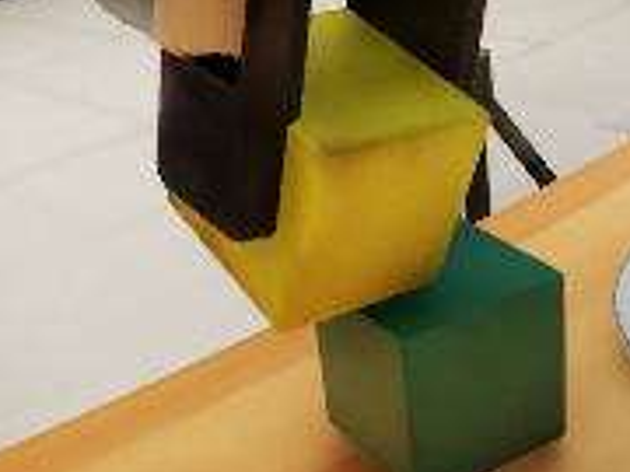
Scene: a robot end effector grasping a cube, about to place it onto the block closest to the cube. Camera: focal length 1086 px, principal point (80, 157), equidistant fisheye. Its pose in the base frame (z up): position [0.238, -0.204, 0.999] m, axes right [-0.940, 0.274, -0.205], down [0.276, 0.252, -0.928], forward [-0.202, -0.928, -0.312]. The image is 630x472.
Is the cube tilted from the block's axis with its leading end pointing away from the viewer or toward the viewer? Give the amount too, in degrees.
15° away
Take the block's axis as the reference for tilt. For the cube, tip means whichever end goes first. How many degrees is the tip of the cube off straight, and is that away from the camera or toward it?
15°, away from the camera
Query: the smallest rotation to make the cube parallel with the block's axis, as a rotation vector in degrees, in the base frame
[21, 10, 0]
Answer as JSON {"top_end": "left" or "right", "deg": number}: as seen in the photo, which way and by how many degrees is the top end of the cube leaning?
{"top_end": "right", "deg": 19}
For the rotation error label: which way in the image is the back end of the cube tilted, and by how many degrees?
Right, 19°
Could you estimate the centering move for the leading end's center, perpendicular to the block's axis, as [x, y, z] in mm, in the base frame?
[-18.6, 5.8, 0.0]
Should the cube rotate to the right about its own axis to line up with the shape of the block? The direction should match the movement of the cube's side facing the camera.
No
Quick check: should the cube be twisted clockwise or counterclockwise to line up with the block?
clockwise
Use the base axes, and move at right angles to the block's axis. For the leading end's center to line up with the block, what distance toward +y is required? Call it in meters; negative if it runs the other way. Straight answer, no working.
+0.006
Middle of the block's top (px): (432, 269)
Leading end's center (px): (300, 241)
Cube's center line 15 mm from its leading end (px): (321, 158)
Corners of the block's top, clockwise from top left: (302, 266), (455, 211), (569, 271), (402, 341)
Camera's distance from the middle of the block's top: 16.7 cm
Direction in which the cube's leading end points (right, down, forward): [-0.08, 0.81, 0.58]
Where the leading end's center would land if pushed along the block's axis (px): (307, 295)
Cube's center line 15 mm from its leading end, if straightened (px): (286, 145)
